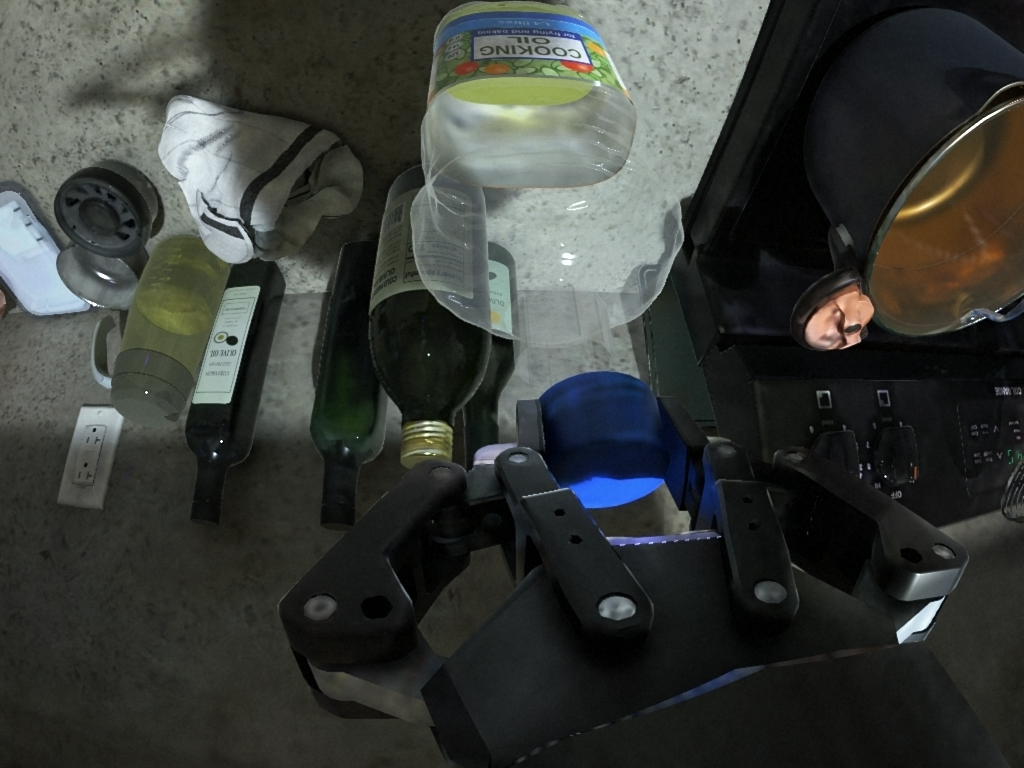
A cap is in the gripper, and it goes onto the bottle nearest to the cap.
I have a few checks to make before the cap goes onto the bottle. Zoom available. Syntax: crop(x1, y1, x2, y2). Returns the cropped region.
crop(420, 250, 680, 510)
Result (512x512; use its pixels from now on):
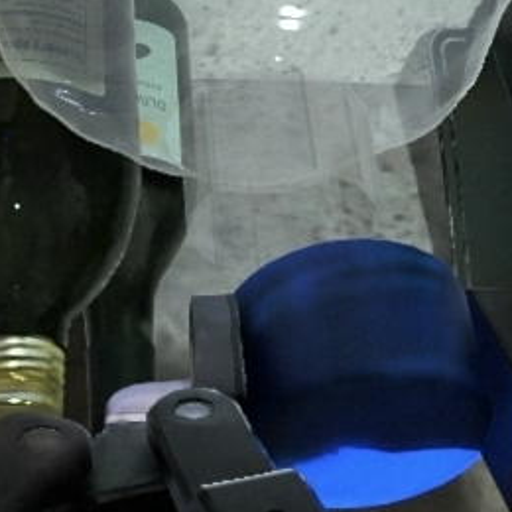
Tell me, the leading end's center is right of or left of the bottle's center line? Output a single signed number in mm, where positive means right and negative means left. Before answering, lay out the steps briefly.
Leading end at (343, 317), bottle at (285, 224)
Gap along the axis ≈ 19.9 mm
Pushed straight on, it lands at (329, 218)
Its miss has a component of 45.1 px right
Scale that way ≈ 5.54 px/mm
Offset = 45.1 / 5.54 = 8.1 mm
Final answer: +8.1
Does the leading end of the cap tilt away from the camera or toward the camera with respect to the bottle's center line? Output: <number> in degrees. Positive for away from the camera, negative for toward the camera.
+12
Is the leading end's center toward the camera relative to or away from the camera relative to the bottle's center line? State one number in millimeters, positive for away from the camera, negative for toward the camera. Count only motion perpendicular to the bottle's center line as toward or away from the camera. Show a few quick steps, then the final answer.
Leading end at (343, 317), bottle at (285, 224)
Gap along the axis ≈ 19.9 mm
Pushed straight on, it lands at (329, 218)
Its miss has a component of 0.5 px toward the camera
Scale that way ≈ 2.87 px/mm
Offset = 0.5 / 2.87 = 0.2 mm
Final answer: -0.2
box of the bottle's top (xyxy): [186, 167, 382, 273]
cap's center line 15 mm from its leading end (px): (354, 390)
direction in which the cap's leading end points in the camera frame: [-0.02, -0.76, 0.65]
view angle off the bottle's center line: 59°
